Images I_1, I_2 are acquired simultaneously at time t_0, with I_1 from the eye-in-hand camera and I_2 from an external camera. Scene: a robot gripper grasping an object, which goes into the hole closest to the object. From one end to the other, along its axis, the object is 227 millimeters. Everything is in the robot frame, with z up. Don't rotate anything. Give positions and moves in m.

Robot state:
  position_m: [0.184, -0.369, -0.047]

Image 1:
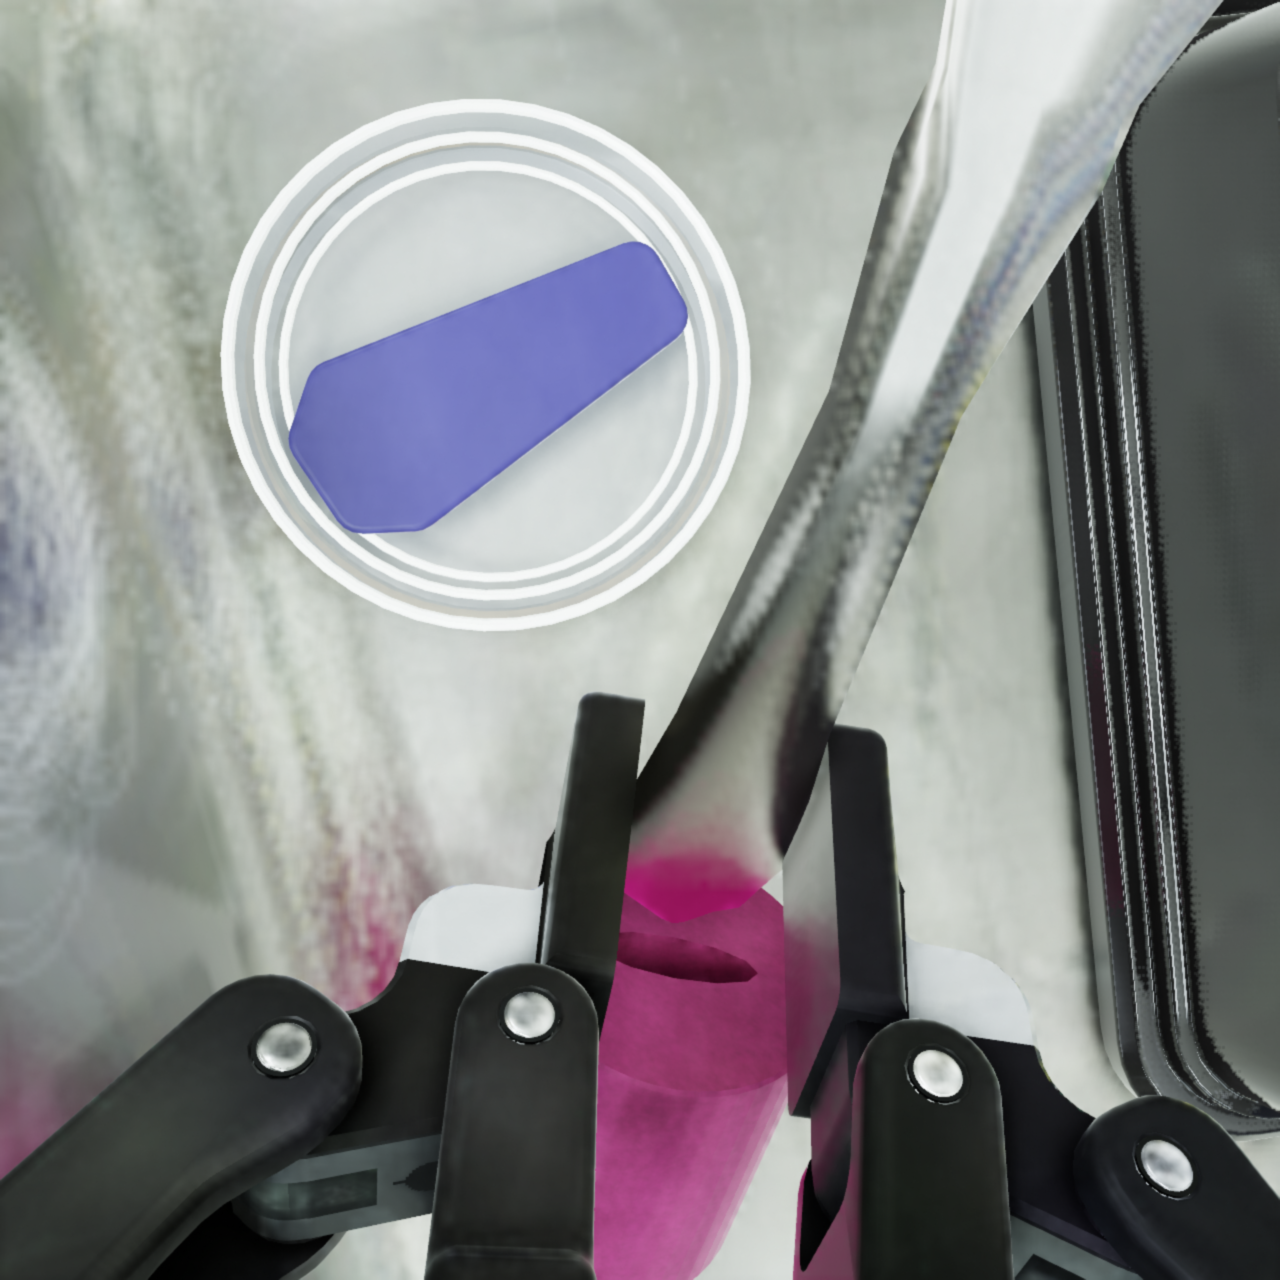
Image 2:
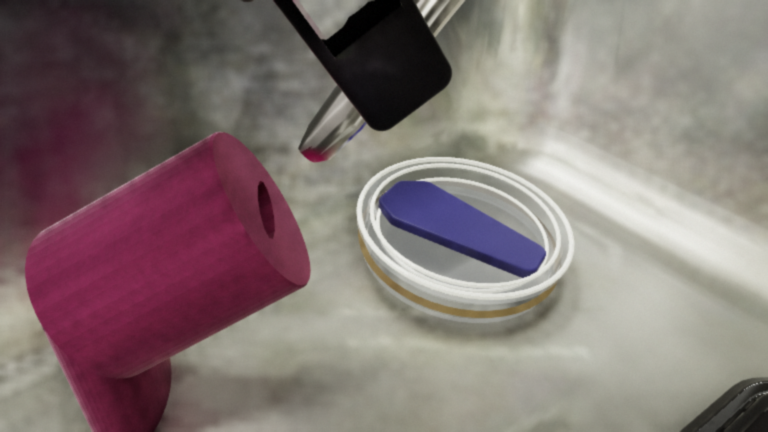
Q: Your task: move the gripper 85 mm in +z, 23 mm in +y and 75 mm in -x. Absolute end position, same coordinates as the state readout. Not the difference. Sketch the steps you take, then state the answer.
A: Now at [0.184, -0.369, -0.047]
Move by [-0.075, 0.023, 0.085]
x: 0.184 - 0.075 = 0.109
y: -0.369 + 0.023 = -0.346
z: -0.047 + 0.085 = 0.038
Final answer: [0.109, -0.346, 0.038]
